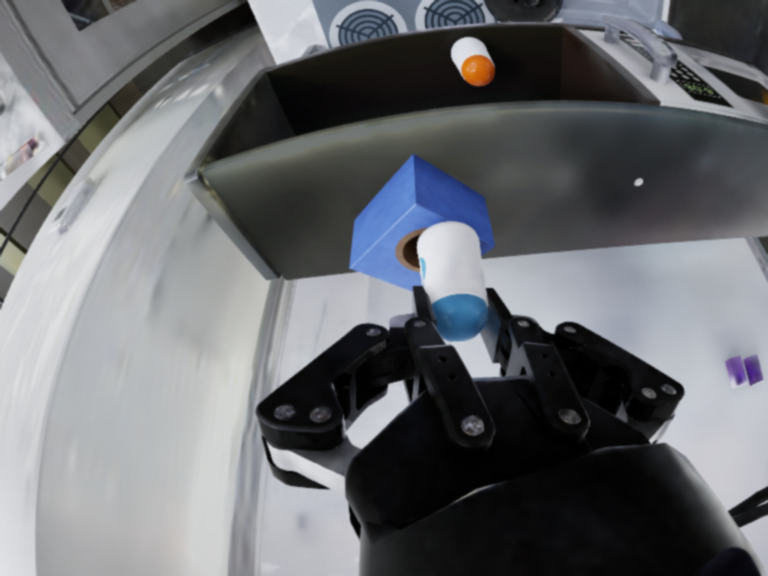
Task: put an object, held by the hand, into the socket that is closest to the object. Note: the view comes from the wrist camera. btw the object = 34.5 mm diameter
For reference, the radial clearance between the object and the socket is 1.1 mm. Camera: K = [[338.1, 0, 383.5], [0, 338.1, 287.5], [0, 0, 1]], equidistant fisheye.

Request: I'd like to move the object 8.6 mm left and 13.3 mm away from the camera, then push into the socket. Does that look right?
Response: Not yet. Tilt the object's back end 5.7° away from the camera, pivoting on its leading end. Then make that move, and push it straight in.
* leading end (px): (447, 241)
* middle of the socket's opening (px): (433, 252)
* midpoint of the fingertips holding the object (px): (451, 304)
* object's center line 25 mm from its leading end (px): (452, 277)
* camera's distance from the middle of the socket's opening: 20.1 cm
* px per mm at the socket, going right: 1.7
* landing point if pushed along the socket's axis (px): (447, 236)
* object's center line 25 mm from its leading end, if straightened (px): (451, 280)
